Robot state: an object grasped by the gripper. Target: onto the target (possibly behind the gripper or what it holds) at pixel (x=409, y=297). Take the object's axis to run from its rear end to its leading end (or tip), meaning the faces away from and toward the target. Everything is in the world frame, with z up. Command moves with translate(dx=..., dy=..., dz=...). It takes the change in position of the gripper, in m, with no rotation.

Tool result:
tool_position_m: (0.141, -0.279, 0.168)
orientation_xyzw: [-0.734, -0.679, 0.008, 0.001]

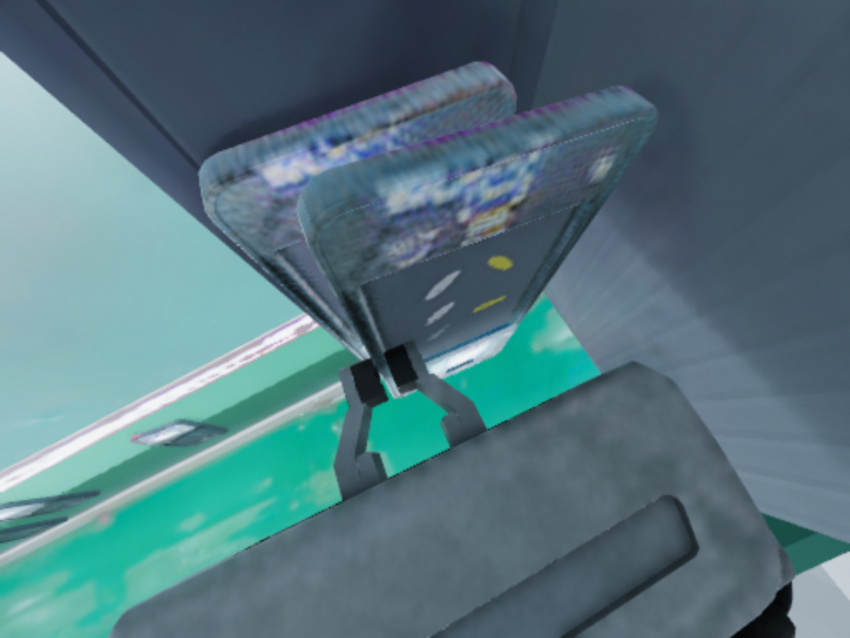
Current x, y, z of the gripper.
(0.141, -0.279, 0.168)

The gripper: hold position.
translate(dx=0.000, dy=0.000, dz=0.000)
